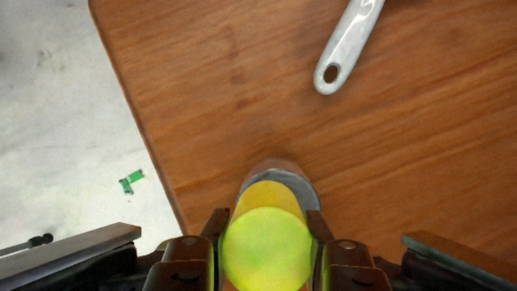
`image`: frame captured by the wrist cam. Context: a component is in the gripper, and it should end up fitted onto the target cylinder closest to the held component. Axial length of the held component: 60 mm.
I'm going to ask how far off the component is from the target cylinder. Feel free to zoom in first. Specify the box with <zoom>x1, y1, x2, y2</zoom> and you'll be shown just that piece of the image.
<zoom>150, 81, 360, 291</zoom>
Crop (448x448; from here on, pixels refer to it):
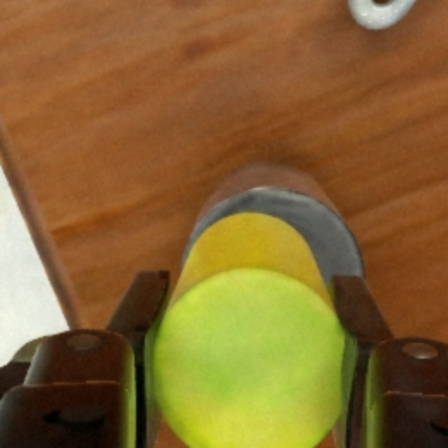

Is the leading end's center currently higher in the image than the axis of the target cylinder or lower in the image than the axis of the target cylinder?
Higher

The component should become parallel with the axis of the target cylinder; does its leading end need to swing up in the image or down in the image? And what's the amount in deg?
Up, 1°
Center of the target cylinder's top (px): (272, 280)
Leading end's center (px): (250, 277)
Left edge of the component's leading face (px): (185, 276)
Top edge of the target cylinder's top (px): (273, 187)
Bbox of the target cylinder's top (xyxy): [180, 189, 365, 370]
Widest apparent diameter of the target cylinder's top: 186 px
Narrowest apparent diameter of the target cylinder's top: 181 px
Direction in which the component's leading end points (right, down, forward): [0.03, -0.04, 1.00]
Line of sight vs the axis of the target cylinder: 15°

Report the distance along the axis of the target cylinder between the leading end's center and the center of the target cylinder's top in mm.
Unclear when looking along the axis: probably 0 to 8 mm. A look from the side would settle it.
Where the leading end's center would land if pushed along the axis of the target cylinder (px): (250, 271)
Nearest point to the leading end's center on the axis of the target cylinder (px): (273, 286)
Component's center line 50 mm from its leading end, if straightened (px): (250, 356)
